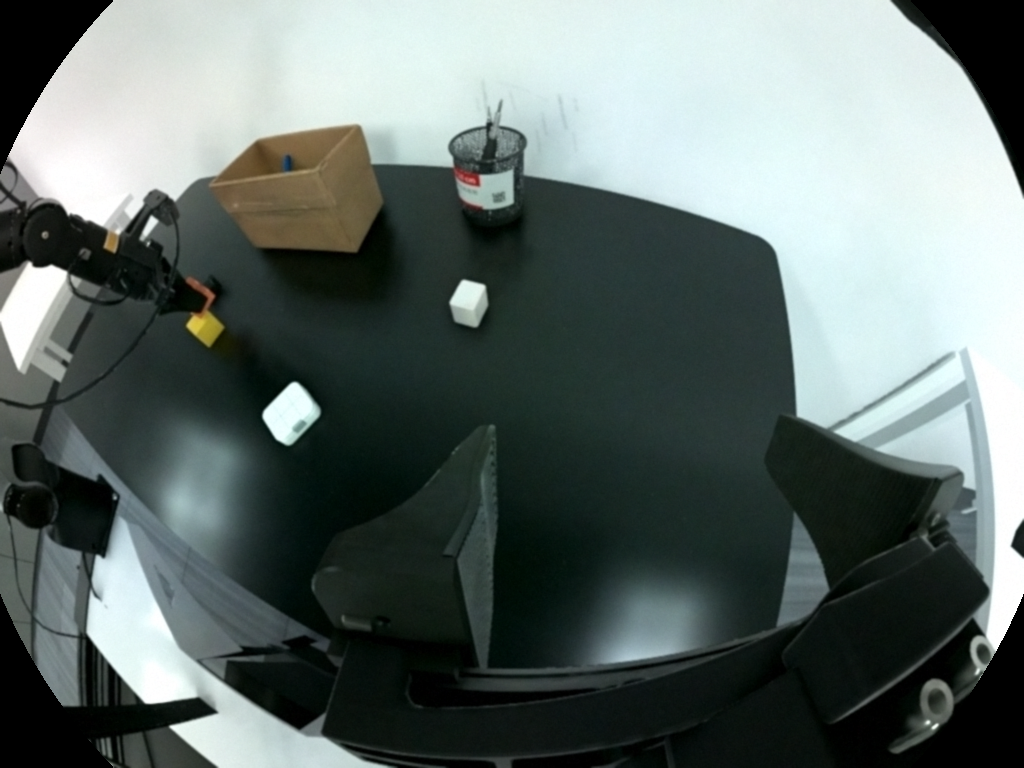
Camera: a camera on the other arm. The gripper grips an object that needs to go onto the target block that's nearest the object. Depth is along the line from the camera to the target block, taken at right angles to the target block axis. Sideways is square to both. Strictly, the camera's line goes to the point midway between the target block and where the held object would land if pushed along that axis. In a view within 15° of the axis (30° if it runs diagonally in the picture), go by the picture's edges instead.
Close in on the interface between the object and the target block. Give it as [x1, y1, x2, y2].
[170, 270, 270, 370]
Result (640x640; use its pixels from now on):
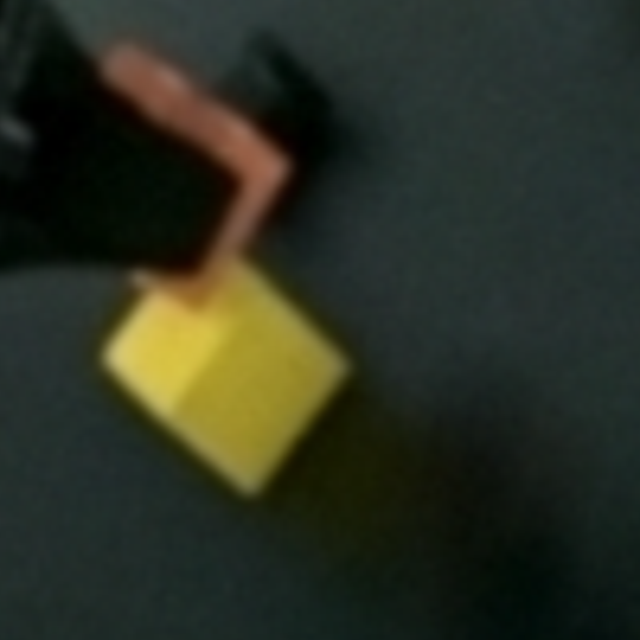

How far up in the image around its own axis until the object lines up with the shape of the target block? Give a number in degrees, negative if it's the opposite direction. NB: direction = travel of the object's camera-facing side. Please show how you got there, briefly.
Across its lower end, its midline runs from (170, 289) to (259, 138)
Matched to the target block, that would run from (170, 289) to (259, 138)
So it's rolled about 0°
Answer: 0

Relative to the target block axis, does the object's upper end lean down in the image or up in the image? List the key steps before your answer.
Lower end at (214, 213)
10 mm back along its center line: (180, 193)
If it were straight, that would be at (185, 185)
The difference has a component of 9.3 px down in the image
At about 5.04 px/mm, that's 9.3 / 5.04 = 1.8 mm
Its upper end leans asin(1.8 / 10) = 10° that way, so its lower end points up in the image
Answer: down

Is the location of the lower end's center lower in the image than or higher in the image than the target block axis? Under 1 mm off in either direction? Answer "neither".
higher
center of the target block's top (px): (182, 319)
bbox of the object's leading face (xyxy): [141, 114, 291, 318]
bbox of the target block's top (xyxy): [101, 225, 267, 419]
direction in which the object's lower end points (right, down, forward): [0.10, 0.26, 0.96]
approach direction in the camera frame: [0.02, 0.42, 0.91]
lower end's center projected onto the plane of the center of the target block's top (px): (246, 246)
